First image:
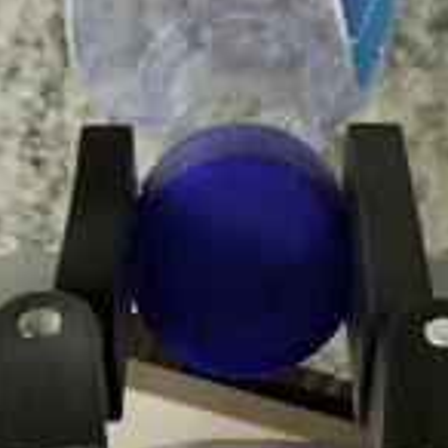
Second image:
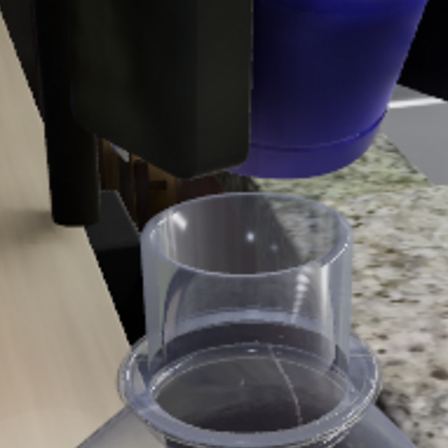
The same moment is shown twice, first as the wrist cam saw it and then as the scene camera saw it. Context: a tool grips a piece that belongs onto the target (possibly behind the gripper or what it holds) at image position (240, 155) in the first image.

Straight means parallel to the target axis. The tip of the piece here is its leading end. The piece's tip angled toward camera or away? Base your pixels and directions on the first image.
away

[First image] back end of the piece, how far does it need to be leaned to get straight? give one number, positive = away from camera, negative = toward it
+23°
